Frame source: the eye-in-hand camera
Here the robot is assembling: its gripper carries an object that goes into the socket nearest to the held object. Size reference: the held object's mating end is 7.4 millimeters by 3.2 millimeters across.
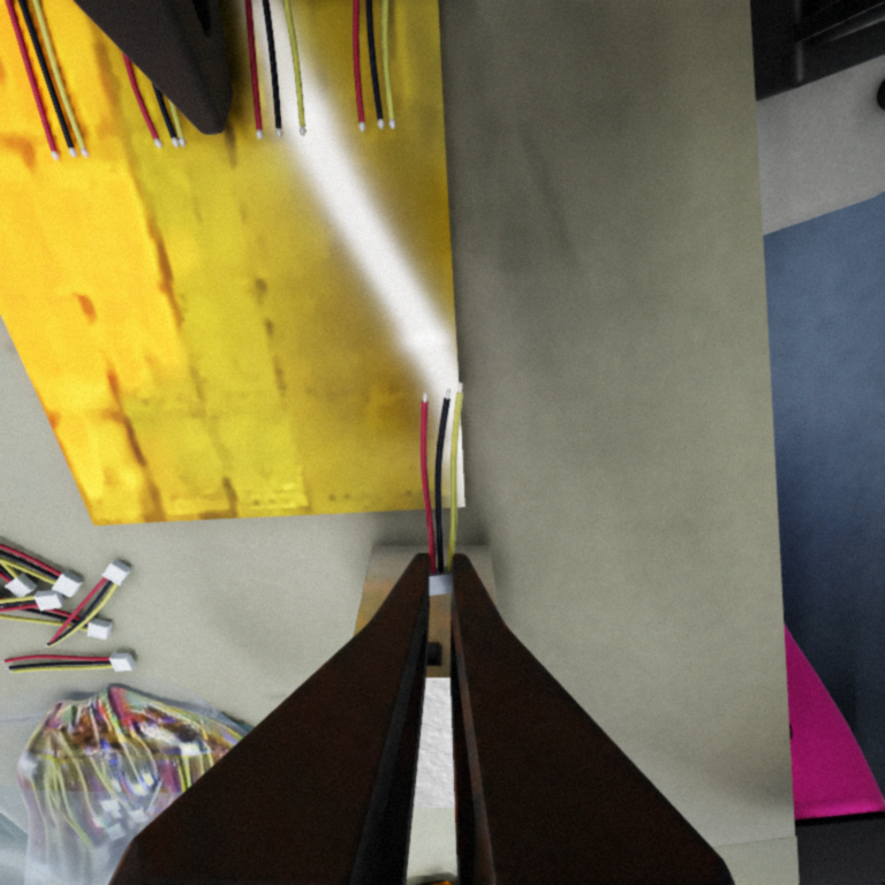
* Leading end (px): (440, 590)
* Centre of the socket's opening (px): (417, 653)
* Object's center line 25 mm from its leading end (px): (441, 504)
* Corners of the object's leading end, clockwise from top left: (426, 588), (452, 584), (454, 593), (428, 597)
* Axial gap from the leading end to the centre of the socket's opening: 19.9 mm
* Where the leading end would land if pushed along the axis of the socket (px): (441, 652)
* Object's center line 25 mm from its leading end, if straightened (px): (439, 499)
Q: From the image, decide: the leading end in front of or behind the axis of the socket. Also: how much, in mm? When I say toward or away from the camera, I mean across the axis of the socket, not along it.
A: 0.1 mm behind
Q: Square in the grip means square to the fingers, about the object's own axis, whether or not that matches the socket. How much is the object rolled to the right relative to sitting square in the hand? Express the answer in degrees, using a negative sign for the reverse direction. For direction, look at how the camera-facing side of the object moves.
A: 11
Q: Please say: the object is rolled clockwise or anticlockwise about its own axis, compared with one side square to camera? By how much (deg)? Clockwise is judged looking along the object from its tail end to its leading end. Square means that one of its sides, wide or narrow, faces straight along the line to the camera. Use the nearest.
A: 10 degrees anticlockwise
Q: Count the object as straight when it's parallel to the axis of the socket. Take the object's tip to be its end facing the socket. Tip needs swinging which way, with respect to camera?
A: Toward the camera.
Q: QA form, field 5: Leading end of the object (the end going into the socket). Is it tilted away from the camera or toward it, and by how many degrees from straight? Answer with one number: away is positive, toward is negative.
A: 5°
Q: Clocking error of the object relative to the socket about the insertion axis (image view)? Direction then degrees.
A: CCW 10 deg
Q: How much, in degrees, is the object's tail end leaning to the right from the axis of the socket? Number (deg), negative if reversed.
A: 1
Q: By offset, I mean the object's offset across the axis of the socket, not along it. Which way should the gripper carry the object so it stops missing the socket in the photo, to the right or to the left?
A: It should carry it to the left.
